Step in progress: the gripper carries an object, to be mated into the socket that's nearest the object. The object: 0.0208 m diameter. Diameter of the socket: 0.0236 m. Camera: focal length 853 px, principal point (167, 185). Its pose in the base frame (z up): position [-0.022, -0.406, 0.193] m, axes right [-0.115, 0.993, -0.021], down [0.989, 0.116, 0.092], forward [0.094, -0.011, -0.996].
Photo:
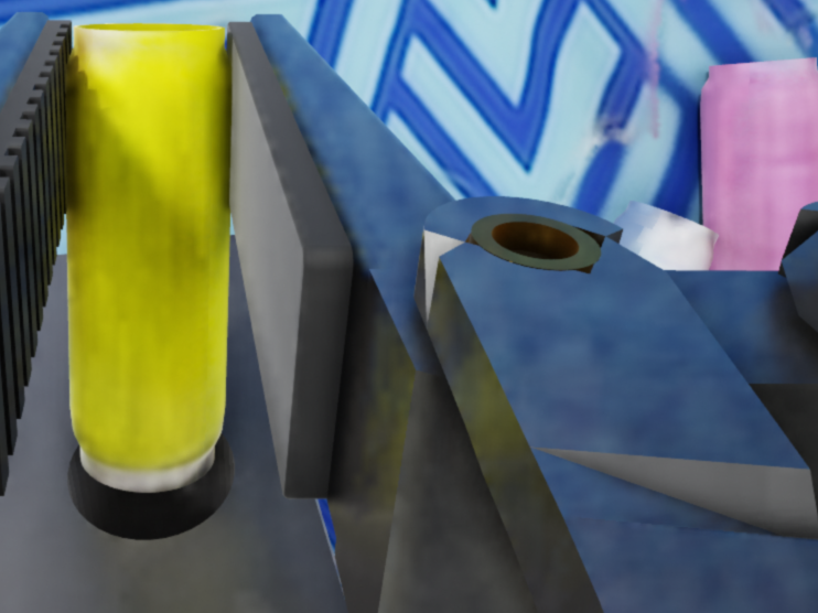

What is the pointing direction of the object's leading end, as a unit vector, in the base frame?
[0.98, 0.10, -0.14]
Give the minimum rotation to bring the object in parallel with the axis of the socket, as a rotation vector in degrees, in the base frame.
[-1, 17, 4]
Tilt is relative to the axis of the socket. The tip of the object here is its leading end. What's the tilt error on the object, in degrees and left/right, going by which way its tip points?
7° left
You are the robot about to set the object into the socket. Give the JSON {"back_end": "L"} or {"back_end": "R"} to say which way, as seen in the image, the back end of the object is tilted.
{"back_end": "R"}
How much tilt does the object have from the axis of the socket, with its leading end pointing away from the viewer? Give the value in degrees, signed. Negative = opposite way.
-16
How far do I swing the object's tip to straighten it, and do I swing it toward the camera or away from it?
16°, away from the camera
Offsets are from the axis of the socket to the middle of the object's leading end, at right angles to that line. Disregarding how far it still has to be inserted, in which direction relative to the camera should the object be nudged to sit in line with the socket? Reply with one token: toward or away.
away
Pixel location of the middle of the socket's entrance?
(150, 467)
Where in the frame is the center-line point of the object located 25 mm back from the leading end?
(148, 279)
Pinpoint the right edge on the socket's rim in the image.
(233, 456)
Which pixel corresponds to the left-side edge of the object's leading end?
(80, 456)
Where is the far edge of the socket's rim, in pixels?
(143, 407)
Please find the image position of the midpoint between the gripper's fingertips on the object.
(149, 99)
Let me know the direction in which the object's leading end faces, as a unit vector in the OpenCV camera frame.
[-0.01, 0.97, 0.23]
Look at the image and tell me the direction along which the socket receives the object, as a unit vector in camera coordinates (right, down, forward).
[0.08, 0.86, 0.50]
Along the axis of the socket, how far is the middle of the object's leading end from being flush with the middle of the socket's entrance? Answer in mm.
5.0 mm
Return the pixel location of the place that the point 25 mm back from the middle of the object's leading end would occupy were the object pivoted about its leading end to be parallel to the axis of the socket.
(129, 308)
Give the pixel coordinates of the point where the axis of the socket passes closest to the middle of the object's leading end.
(147, 442)
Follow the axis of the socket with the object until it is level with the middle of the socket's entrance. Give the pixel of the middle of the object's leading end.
(150, 479)
